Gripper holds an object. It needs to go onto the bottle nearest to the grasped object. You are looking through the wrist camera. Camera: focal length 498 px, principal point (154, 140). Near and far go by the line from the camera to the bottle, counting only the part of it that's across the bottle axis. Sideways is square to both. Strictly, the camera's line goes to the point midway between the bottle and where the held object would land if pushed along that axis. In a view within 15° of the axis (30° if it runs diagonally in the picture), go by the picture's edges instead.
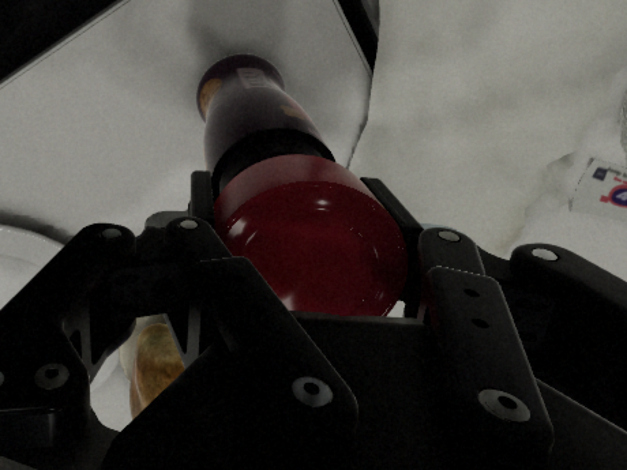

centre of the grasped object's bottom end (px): (292, 233)
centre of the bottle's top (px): (280, 202)
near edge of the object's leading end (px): (264, 159)
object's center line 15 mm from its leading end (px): (302, 259)
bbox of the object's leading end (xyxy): [208, 154, 379, 304]
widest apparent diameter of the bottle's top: 118 px
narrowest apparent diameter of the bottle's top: 94 px
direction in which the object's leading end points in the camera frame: [0.08, -0.30, 0.95]
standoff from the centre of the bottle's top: 32.9 mm
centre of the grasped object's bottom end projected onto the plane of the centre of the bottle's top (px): (270, 175)
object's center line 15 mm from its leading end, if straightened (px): (305, 267)

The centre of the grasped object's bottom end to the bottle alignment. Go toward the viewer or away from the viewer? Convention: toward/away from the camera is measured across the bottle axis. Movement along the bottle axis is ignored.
away

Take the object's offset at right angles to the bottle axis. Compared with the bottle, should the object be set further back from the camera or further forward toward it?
Further back

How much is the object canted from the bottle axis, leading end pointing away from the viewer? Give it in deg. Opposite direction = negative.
10
